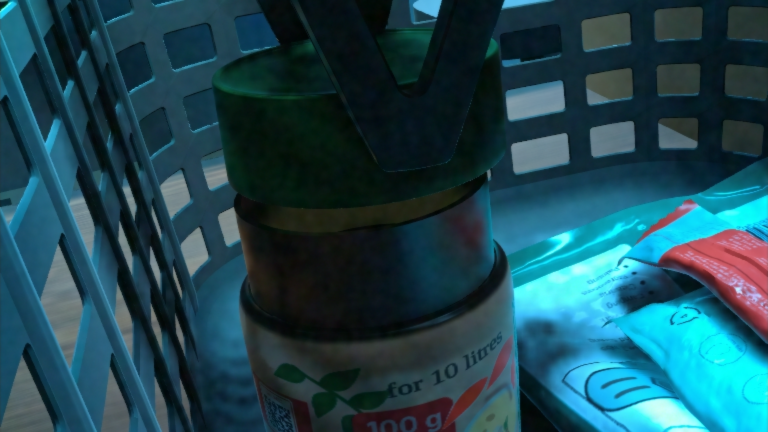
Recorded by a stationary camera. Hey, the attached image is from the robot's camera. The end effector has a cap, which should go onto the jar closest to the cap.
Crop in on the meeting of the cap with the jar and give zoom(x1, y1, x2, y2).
zoom(190, 0, 610, 420)
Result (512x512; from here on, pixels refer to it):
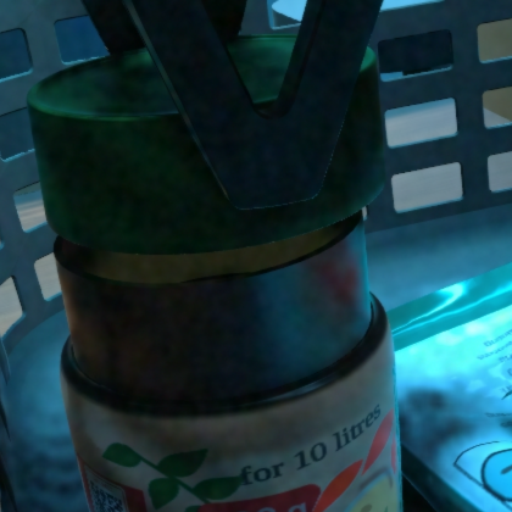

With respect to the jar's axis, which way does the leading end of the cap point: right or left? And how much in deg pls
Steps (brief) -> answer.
Leading end at (215, 189)
10 mm back along its center line: (209, 141)
If it were straight, that would be at (208, 141)
The difference has a component of 0.7 px right
At about 5.16 px/mm, that's 0.7 / 5.16 = 0.1 mm
Its back end leans asin(0.1 / 10) = 1° that way, so its leading end points left
Final answer: Left, 1°

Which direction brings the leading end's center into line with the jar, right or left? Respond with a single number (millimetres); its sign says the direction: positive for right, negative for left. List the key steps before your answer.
Leading end at (215, 189), jar at (207, 222)
Gap along the axis ≈ 3.2 mm
Pushed straight on, it lands at (217, 205)
Its miss has a component of 12.4 px right
Scale that way ≈ 5.14 px/mm
Offset = 12.4 / 5.14 = 2.4 mm
Final answer: -2.4

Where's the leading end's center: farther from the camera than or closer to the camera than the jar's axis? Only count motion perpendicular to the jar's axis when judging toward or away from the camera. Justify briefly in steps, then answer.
Leading end at (215, 189), jar at (207, 222)
Gap along the axis ≈ 3.2 mm
Pushed straight on, it lands at (217, 205)
Its miss has a component of 15.3 px farther from the camera
Scale that way ≈ 1.74 px/mm
Offset = 15.3 / 1.74 = 8.8 mm
Final answer: Farther

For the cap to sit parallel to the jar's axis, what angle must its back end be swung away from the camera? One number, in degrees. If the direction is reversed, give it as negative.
0

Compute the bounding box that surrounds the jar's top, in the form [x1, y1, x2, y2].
[53, 171, 363, 287]

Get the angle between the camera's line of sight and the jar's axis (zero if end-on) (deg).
70°

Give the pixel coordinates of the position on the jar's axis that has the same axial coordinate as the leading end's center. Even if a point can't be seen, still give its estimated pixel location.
(205, 206)
